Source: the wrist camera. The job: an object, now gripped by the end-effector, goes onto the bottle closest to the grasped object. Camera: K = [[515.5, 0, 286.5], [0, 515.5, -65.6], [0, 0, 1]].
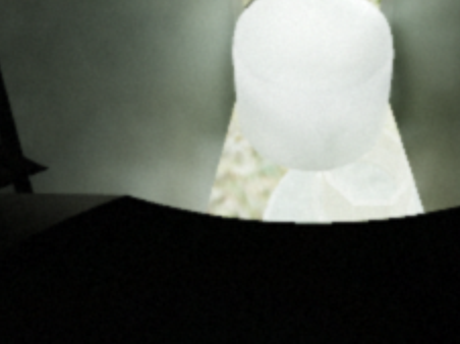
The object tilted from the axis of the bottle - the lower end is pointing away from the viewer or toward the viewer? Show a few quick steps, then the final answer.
Lower end at (311, 104)
10 mm back along its center line: (312, 67)
If it were straight, that would be at (311, 70)
The difference has a component of 3.2 px away from the viewer
At about 4.37 px/mm, that's 3.2 / 4.37 = 0.7 mm
Its top leans asin(0.7 / 10) = 4° that way, so its lower end points toward the viewer
Answer: Toward
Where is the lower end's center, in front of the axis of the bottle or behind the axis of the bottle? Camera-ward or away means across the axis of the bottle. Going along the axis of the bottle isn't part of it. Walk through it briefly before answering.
Lower end at (311, 104), bottle at (367, 161)
Gap along the axis ≈ 37.4 mm
Pushed straight on, it lands at (310, 201)
Its miss has a component of 48.2 px toward the viewer
Scale that way ≈ 3.96 px/mm
Offset = 48.2 / 3.96 = 12.2 mm
Answer: In front
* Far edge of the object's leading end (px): (319, 51)
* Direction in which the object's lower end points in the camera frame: [0.01, 0.85, 0.53]
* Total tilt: 4°
